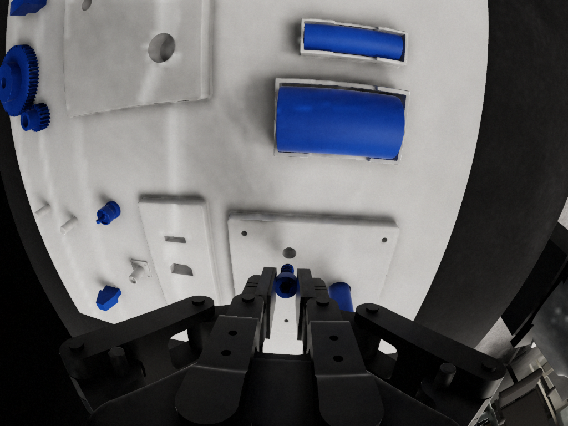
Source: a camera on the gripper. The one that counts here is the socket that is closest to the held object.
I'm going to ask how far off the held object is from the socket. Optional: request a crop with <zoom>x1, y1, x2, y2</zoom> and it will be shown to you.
<zoom>240, 240, 340, 340</zoom>
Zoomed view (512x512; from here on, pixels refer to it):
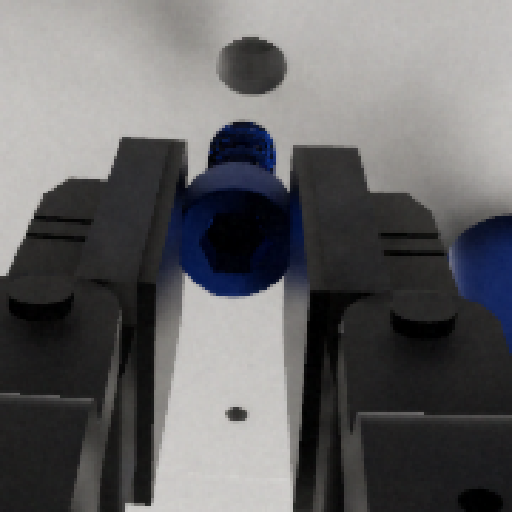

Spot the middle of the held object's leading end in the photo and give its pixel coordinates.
(242, 151)

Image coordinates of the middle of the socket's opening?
(251, 67)

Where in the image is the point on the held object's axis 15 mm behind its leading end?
(238, 196)

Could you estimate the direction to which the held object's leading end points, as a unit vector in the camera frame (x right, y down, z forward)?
[0.04, -0.13, 0.99]

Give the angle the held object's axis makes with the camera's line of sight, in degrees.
19.9°

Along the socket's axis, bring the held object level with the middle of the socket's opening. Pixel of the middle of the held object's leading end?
(247, 93)

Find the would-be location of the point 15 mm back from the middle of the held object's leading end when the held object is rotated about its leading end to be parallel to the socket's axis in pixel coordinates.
(235, 235)

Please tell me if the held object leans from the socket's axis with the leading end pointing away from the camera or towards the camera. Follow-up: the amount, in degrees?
away, 19.8°

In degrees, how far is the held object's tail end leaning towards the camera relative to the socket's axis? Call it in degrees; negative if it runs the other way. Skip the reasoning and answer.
19.8

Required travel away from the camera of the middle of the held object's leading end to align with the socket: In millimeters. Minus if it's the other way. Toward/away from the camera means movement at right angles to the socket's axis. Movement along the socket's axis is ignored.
-4

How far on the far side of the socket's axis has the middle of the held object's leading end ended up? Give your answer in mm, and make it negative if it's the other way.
4
